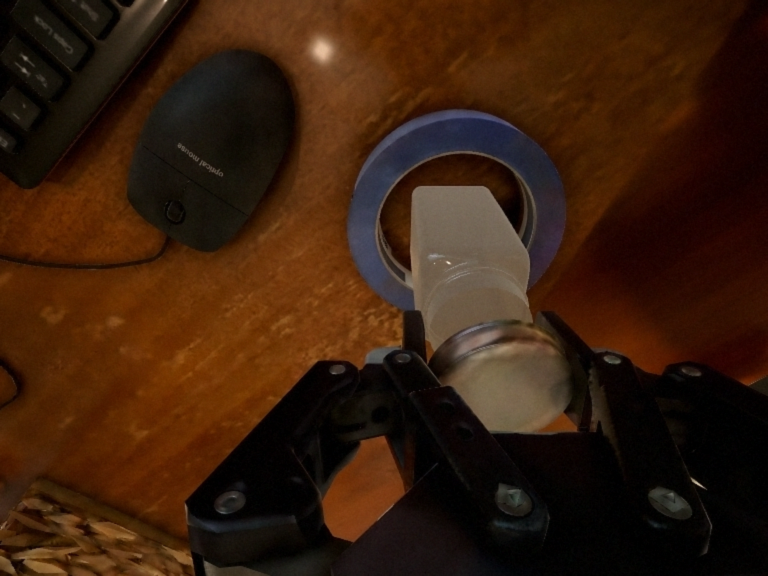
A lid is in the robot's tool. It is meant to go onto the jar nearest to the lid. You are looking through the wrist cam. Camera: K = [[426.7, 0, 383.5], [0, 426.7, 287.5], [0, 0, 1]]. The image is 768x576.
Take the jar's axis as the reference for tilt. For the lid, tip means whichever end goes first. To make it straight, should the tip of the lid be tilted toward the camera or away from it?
The tip should be tilted 4° away from the camera.

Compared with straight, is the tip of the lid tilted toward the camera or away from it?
The tip is tilted 4° toward the camera.

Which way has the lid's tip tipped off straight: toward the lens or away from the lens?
Toward the lens, by 4°.

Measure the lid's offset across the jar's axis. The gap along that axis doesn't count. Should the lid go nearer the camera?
Yes

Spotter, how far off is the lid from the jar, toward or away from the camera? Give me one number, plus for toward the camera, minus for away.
-5.4 mm

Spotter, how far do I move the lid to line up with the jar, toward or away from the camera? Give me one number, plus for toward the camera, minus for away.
+5.4 mm
